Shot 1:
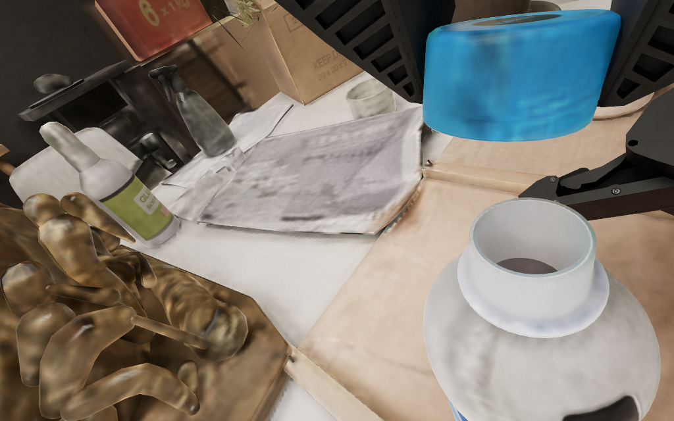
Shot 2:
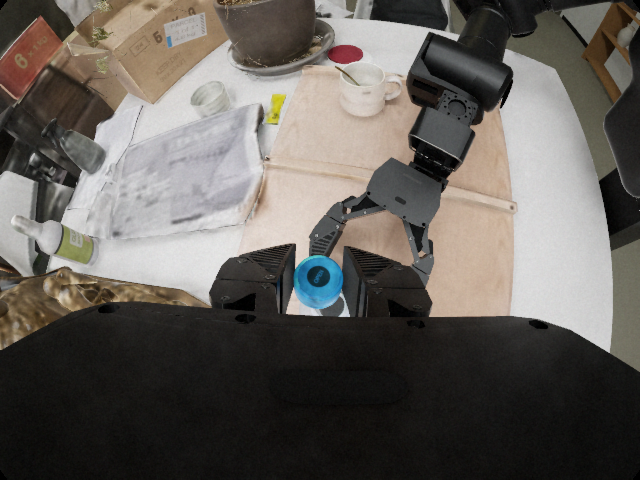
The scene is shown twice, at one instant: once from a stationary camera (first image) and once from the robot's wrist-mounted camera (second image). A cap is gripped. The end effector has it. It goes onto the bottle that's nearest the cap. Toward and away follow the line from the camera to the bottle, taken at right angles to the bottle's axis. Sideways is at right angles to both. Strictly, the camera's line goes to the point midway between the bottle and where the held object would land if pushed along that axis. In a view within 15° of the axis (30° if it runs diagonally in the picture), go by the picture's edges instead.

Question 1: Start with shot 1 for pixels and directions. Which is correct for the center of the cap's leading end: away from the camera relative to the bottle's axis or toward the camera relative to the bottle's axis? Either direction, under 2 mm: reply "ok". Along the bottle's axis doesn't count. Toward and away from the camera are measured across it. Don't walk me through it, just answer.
away

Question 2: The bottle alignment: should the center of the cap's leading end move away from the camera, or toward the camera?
toward

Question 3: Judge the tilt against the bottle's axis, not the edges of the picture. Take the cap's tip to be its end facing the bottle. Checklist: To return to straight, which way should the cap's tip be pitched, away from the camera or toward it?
The tip should be pitched 13.5° away from the camera.

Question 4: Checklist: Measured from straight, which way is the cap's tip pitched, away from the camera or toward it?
The tip is pitched 13.5° toward the camera.
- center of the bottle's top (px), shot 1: (527, 234)
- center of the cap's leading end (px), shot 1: (499, 115)
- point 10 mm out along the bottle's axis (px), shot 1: (528, 203)
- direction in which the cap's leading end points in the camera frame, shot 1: [0.12, 0.83, 0.54]
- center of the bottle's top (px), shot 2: (329, 304)
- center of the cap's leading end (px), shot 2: (317, 286)
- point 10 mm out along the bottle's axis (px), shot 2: (329, 303)
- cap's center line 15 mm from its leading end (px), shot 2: (318, 277)
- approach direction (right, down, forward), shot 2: [0.10, 0.29, 0.95]
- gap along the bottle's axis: 2.6 cm
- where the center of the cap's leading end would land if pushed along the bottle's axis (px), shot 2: (321, 291)
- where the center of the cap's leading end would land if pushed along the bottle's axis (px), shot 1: (501, 202)
